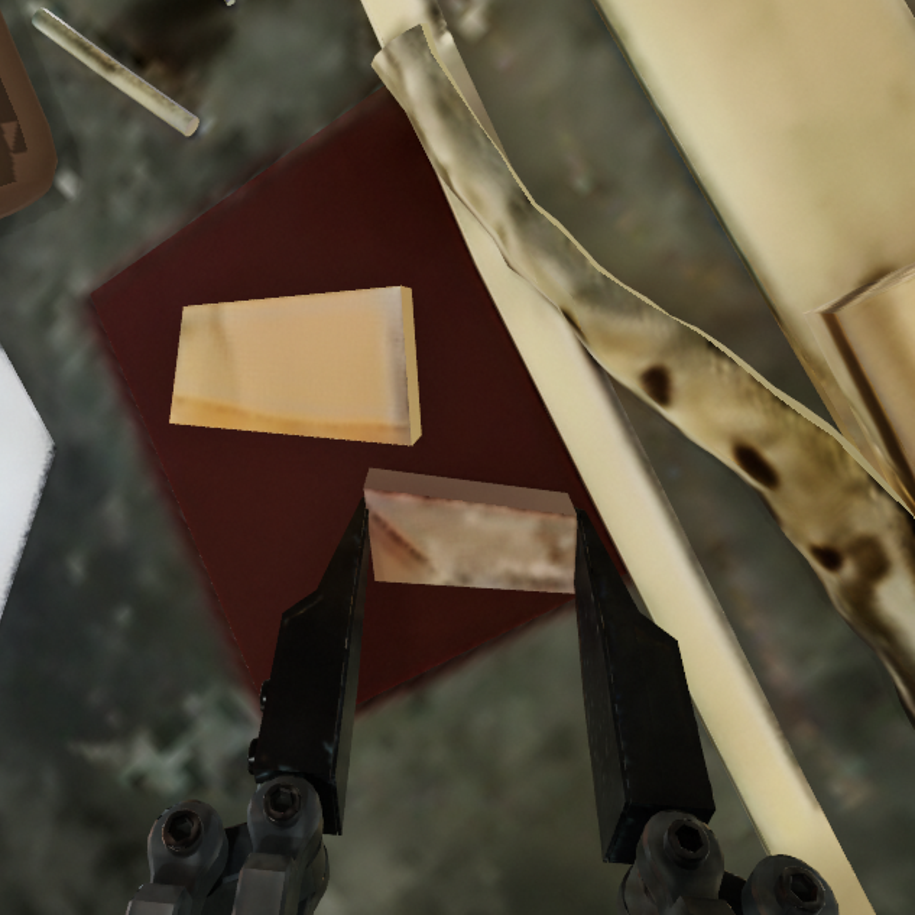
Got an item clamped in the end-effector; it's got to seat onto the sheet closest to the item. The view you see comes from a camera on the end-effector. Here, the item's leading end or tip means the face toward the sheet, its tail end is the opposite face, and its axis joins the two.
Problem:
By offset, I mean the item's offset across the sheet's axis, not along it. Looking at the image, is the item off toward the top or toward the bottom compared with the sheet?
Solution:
It's off toward the bottom of the image.

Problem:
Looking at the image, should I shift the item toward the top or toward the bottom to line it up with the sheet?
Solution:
Shift it toward the top of the image.

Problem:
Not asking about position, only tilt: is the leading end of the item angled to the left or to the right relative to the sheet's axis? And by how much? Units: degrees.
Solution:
5° left

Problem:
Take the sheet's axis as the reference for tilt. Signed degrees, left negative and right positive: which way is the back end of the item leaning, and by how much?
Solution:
+5°

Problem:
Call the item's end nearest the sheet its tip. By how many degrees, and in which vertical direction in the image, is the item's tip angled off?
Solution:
7° up

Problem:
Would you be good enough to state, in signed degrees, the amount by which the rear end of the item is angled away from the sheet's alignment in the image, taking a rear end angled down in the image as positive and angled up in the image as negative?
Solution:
+7°
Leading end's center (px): [468, 516]
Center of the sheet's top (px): [334, 423]
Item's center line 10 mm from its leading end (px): [469, 533]
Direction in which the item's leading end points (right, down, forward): [0.11, -0.17, 0.98]

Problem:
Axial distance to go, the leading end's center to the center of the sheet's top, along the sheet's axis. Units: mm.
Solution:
Can't tell exactly when looking along the axis: roughly 0 to 18 mm. A side view would help.
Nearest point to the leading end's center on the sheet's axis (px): [325, 428]
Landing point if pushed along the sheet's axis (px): [471, 506]
